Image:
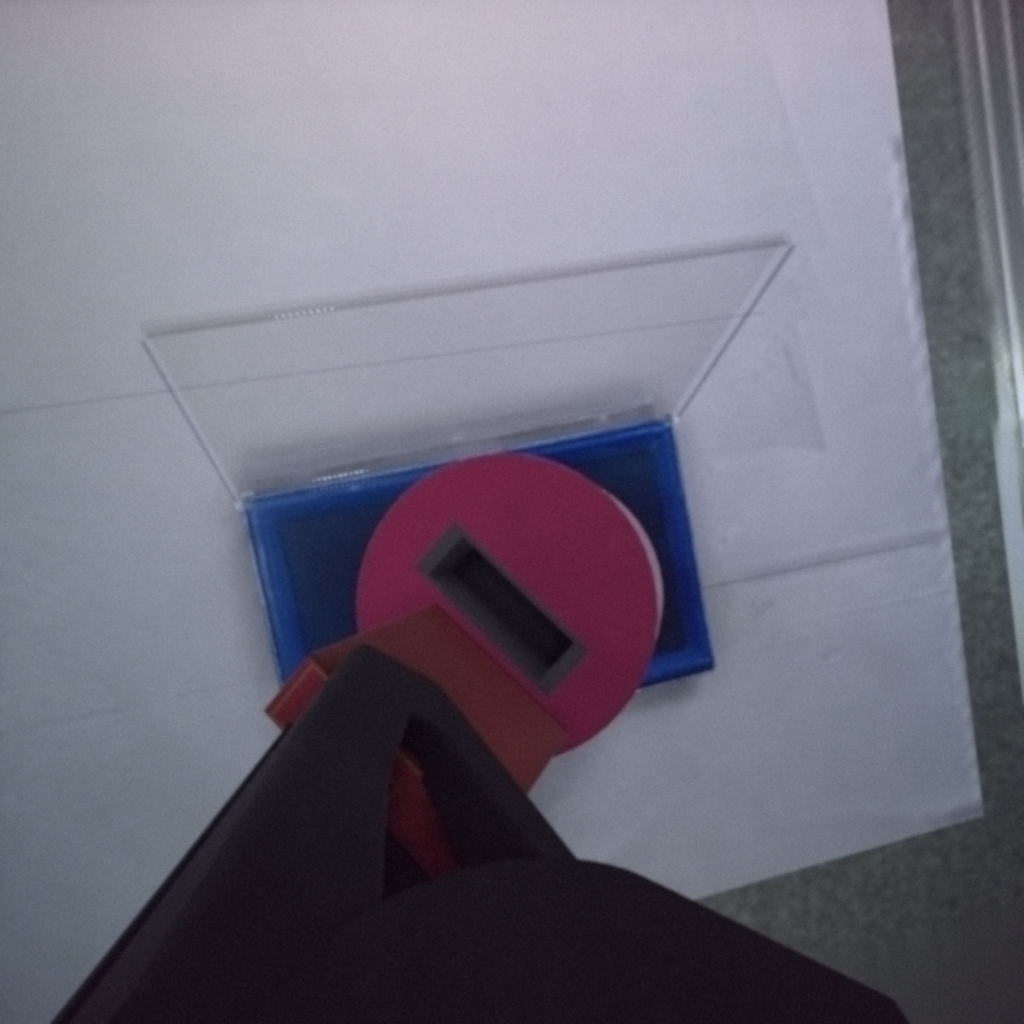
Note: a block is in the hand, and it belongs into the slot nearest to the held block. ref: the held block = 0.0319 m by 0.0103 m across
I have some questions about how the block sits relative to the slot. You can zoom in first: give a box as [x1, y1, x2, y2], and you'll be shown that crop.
[240, 500, 740, 1000]
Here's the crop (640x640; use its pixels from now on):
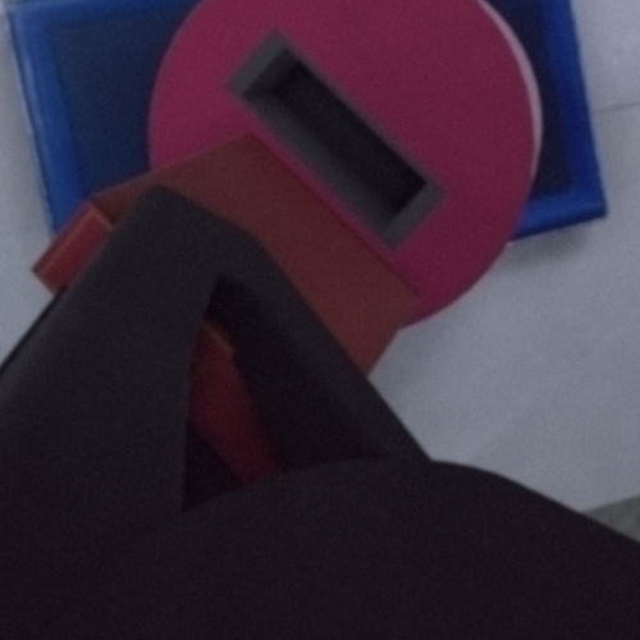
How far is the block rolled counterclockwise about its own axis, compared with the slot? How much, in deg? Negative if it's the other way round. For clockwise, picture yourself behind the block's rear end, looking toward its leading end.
0.4
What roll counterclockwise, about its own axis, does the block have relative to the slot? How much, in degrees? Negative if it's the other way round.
0.4
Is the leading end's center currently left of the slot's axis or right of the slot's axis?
right
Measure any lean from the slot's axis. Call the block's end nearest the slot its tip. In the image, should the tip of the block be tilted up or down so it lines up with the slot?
down
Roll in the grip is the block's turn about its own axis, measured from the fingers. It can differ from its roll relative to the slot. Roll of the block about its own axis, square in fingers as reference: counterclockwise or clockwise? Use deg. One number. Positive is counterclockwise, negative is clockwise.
1.1
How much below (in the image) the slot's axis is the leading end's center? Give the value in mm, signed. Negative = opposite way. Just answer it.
11.3
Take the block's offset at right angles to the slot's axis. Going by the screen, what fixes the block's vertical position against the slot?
Bring it higher
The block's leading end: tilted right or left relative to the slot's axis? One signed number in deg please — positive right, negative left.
3.7
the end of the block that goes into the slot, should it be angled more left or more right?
left
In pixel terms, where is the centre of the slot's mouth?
(332, 137)
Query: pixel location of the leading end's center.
(312, 237)
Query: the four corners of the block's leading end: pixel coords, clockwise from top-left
(252, 130), (423, 295), (373, 347), (208, 183)
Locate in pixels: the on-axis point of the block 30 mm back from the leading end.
(224, 308)
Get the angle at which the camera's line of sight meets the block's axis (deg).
23.4 degrees
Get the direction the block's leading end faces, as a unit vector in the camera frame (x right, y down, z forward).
[0.28, -0.04, 0.96]
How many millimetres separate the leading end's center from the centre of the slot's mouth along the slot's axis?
Unclear from nearly end-on: about 17 to 35 mm. A look from the side would settle it.
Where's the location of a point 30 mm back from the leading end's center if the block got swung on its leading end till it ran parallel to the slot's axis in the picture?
(241, 287)
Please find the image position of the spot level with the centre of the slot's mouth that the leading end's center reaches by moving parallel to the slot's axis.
(355, 207)
